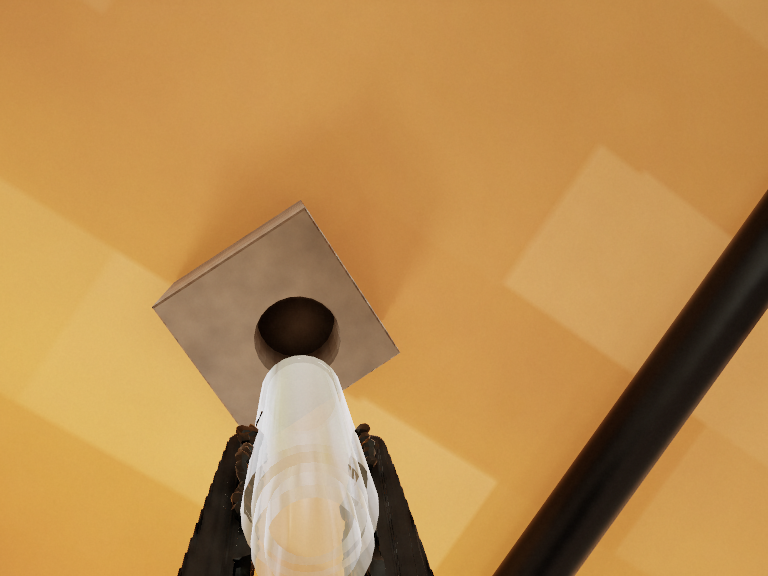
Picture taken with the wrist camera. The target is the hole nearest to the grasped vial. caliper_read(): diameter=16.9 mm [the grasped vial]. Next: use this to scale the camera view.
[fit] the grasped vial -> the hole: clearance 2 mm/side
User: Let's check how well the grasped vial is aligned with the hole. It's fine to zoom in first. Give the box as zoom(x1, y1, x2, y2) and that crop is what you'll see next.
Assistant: zoom(130, 186, 520, 576)
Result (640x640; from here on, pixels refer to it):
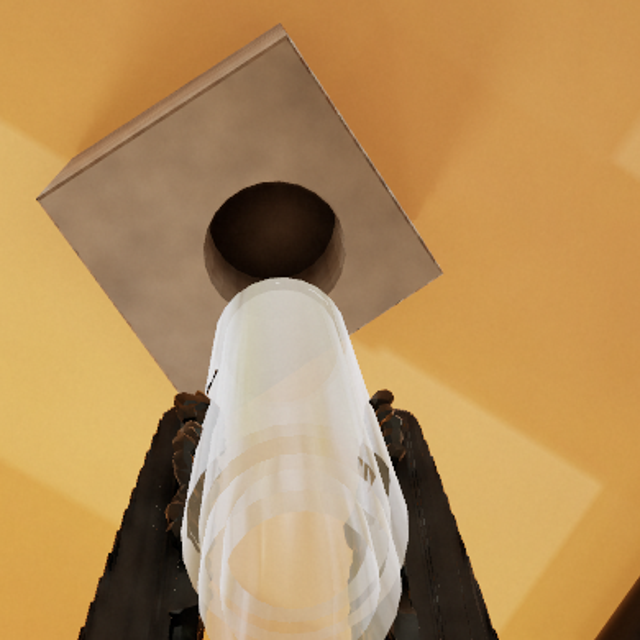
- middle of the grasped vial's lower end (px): (281, 341)
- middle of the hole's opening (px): (275, 250)
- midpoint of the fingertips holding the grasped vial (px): (288, 426)
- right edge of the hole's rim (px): (346, 248)
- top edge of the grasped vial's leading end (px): (279, 276)
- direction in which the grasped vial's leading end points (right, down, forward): [-0.13, -0.07, 0.99]
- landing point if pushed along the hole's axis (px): (276, 291)
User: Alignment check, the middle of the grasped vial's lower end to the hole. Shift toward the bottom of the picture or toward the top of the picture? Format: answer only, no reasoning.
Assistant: up
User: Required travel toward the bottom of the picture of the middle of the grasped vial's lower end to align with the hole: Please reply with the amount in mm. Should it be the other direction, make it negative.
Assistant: -6.3
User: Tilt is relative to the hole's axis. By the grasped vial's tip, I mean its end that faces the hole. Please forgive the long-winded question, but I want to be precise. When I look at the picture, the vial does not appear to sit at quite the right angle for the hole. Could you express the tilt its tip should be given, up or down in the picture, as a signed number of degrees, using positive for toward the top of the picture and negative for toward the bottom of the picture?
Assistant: +5°
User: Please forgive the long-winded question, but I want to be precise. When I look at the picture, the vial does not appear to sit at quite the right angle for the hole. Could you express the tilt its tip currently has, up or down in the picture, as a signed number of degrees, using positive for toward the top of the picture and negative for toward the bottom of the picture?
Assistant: -5°
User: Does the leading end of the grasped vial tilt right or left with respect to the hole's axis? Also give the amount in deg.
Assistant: 0°
